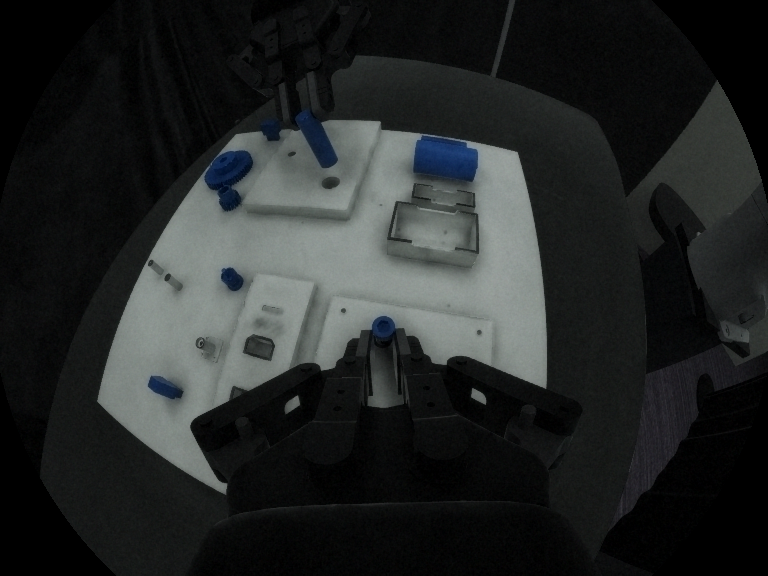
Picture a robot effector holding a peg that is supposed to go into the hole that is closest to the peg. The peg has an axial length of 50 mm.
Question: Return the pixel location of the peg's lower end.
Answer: (329, 162)
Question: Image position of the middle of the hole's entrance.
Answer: (330, 182)
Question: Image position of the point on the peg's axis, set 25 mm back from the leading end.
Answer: (317, 139)
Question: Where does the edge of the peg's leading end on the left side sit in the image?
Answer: (320, 166)
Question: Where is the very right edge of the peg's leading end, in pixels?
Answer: (338, 158)
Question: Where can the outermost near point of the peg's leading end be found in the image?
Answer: (330, 167)
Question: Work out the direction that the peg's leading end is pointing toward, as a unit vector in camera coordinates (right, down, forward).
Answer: [0.24, 0.41, 0.88]
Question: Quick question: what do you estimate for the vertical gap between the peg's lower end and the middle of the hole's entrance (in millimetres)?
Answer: 23
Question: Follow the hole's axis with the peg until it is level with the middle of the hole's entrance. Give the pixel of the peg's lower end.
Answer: (333, 182)
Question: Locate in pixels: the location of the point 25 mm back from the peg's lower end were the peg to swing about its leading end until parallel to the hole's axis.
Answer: (324, 137)
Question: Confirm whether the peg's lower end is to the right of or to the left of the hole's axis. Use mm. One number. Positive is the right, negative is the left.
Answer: 2
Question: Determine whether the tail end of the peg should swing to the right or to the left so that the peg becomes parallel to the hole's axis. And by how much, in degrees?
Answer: 12.7° right
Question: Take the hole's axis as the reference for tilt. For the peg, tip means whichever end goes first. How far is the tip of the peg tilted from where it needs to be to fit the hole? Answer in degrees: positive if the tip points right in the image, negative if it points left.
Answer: +12.7°
